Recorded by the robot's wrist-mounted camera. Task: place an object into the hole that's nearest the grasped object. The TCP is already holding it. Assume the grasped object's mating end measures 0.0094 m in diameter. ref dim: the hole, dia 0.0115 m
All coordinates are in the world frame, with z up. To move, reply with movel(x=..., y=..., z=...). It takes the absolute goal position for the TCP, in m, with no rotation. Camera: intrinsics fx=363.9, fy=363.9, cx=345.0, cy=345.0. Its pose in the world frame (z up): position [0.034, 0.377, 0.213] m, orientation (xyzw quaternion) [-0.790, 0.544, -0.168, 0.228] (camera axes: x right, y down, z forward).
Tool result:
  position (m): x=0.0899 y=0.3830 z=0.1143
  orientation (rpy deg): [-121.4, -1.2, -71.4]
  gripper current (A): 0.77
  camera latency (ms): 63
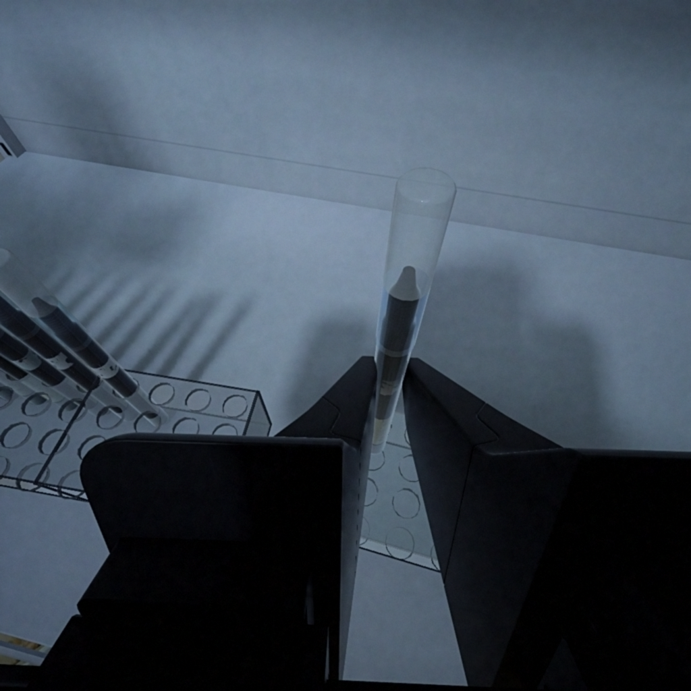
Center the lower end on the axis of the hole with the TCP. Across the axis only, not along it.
movel(x=0.0850, y=0.3824, z=0.1143)
